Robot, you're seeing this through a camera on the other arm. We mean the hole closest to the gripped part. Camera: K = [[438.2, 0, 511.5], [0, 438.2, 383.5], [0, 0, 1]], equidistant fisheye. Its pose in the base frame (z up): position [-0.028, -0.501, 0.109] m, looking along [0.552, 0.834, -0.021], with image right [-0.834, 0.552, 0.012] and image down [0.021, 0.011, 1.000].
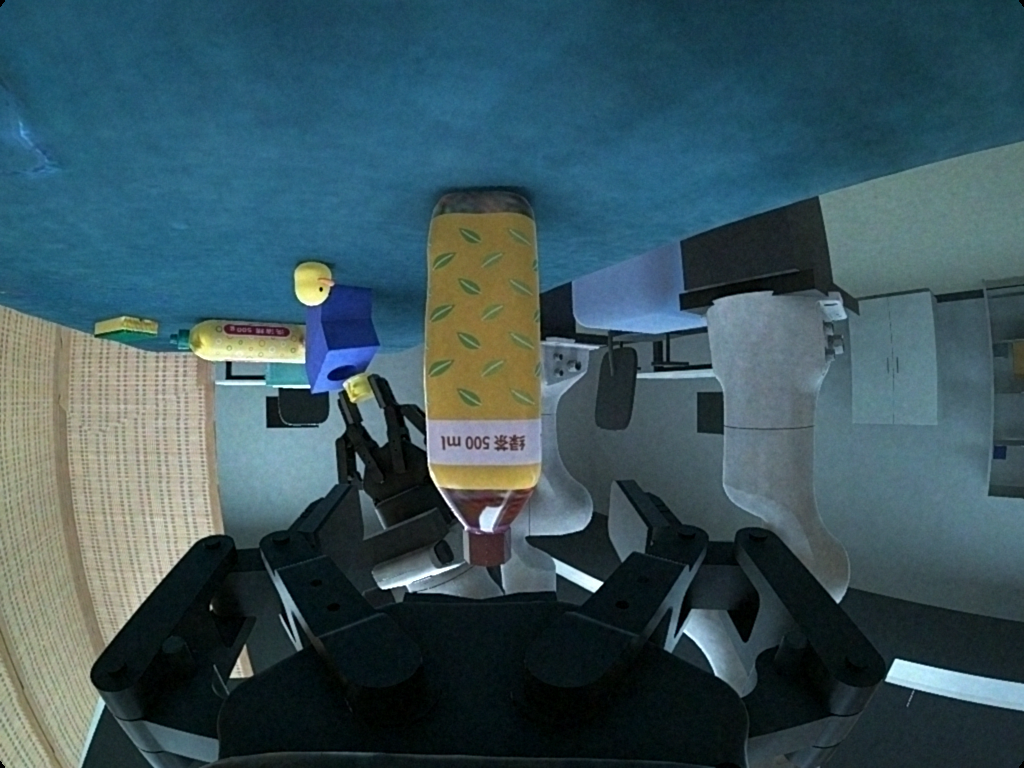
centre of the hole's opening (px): (342, 373)
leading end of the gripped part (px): (357, 378)
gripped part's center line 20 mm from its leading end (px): (363, 395)
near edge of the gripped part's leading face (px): (356, 374)
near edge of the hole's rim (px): (339, 366)
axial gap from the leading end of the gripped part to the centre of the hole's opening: 9 mm
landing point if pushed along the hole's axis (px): (354, 371)
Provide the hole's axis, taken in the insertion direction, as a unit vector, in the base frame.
[0.46, 0.00, -0.89]
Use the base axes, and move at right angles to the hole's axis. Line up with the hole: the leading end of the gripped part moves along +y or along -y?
-y
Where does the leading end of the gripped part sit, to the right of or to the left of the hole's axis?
right
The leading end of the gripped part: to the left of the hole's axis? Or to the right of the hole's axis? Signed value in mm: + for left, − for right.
-14
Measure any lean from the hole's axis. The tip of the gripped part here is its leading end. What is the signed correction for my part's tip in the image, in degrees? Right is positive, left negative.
4°
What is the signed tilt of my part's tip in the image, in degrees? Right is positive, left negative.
-4°
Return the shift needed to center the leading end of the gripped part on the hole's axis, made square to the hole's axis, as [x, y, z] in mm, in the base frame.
[4.0, -14.3, 2.1]
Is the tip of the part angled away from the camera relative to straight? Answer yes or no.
no
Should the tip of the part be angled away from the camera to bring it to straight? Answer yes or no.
yes
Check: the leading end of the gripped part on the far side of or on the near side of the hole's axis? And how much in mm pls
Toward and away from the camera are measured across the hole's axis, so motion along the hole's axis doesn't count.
Can't tell exactly from this view: probably between 0 mm and 11 mm to the far side. I'd look again from closer, or from another side.
